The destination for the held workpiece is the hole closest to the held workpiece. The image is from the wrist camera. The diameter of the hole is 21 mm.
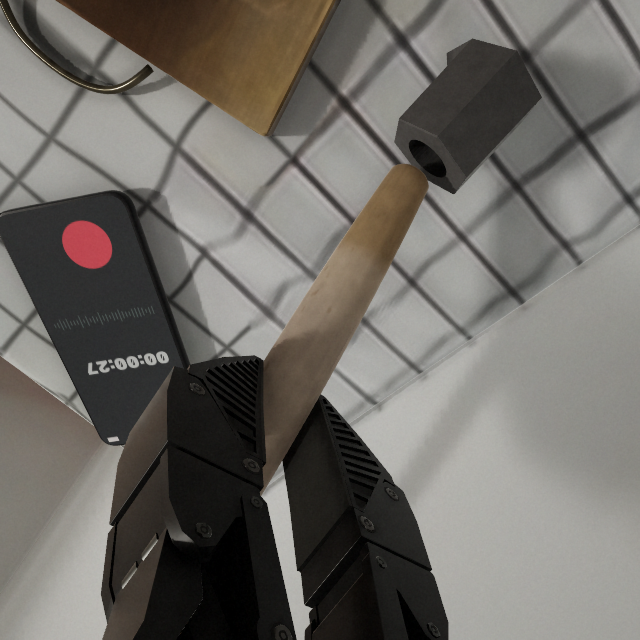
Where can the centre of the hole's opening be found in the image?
(427, 159)
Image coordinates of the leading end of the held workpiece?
(412, 174)
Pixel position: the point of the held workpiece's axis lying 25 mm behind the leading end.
(384, 221)
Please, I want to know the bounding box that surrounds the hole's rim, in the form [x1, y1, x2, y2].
[408, 139, 446, 177]
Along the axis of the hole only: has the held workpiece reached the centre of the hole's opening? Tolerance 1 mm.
No
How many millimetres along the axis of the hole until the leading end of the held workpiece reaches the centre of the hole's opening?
8.8 mm
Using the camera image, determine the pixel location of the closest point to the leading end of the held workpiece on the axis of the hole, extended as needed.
(412, 174)
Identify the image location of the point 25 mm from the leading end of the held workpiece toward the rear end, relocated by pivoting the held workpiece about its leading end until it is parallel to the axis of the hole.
(372, 217)
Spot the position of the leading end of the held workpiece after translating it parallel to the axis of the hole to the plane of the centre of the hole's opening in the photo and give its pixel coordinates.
(426, 158)
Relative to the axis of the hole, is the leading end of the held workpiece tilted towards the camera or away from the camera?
Away
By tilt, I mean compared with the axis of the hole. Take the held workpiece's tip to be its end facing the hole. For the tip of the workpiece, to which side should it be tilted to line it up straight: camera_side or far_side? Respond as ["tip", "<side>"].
["tip", "camera_side"]
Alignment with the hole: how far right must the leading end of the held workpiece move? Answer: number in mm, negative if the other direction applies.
0.2
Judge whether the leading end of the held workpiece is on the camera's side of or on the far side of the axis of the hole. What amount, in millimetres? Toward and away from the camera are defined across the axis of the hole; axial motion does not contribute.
0.0 mm
